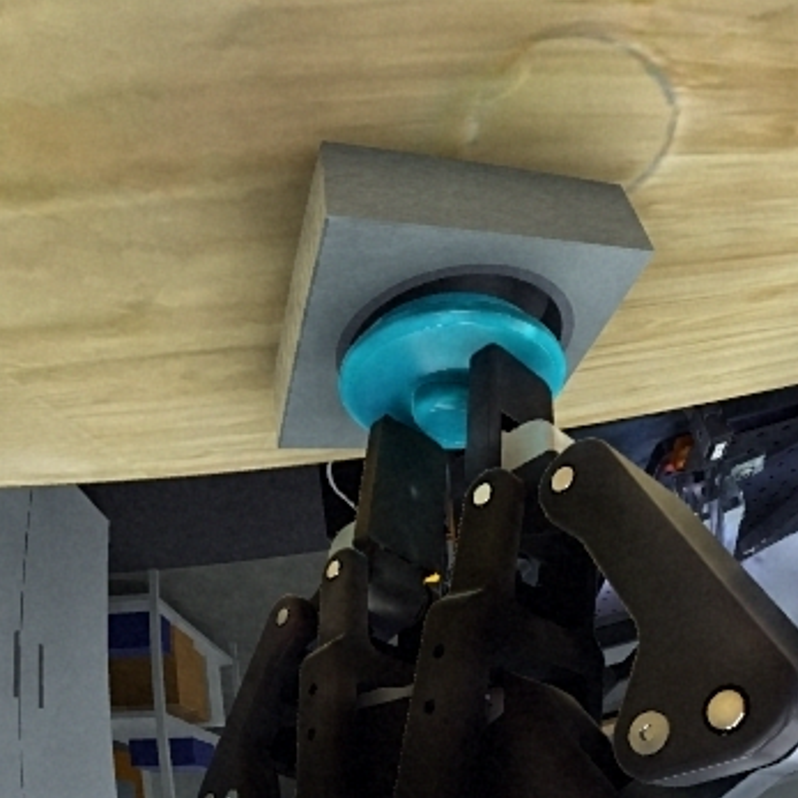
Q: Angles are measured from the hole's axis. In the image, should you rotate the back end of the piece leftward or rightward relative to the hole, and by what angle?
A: Rightward, 5°
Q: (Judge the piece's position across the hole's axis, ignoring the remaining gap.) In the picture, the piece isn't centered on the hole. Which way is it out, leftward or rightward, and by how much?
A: Leftward, 2 mm
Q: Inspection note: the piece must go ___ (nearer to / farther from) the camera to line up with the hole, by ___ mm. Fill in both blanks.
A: Farther from, 3 mm
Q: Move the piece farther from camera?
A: Yes
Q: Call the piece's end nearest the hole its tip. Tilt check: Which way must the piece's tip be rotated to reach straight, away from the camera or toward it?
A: The tip must be rotated 3° toward the camera.
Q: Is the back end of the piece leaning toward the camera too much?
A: Yes
